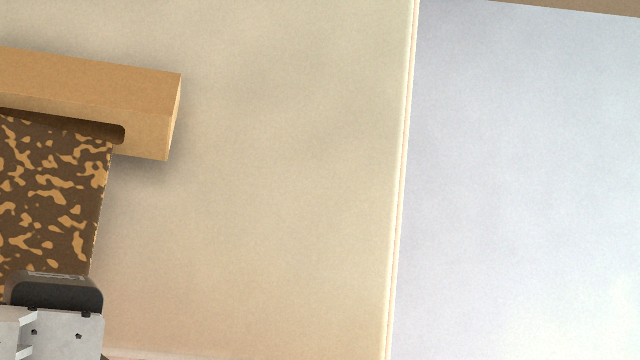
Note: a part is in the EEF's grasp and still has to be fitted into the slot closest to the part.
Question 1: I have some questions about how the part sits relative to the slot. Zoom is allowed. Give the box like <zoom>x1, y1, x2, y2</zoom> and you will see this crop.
<zoom>0, 30, 250, 280</zoom>
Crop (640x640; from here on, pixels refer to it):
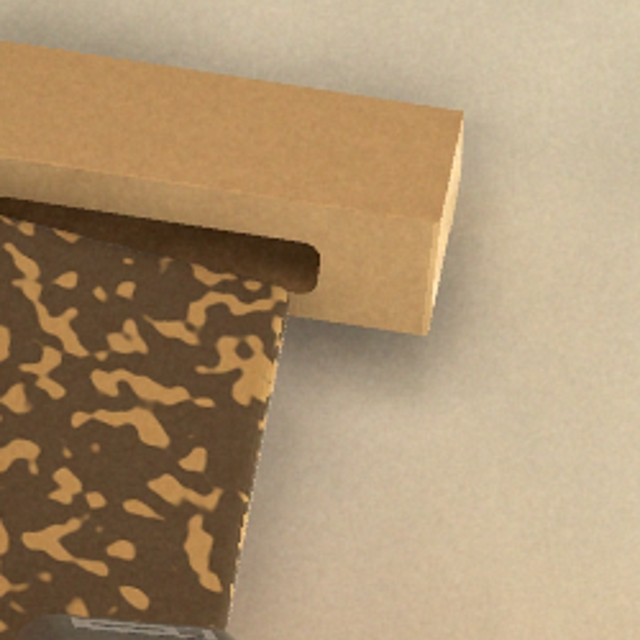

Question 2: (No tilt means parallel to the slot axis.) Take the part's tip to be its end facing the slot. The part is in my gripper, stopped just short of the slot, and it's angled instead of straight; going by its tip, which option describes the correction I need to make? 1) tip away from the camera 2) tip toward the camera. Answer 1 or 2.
1

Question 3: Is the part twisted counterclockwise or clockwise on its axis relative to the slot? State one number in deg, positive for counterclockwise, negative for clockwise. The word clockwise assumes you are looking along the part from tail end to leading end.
-9
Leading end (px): (105, 251)
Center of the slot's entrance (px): (127, 241)
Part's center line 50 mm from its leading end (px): (59, 451)
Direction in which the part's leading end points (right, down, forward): [0.12, -0.81, 0.57]
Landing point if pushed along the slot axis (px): (109, 236)
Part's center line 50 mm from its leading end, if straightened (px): (62, 407)
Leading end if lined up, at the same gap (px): (123, 256)
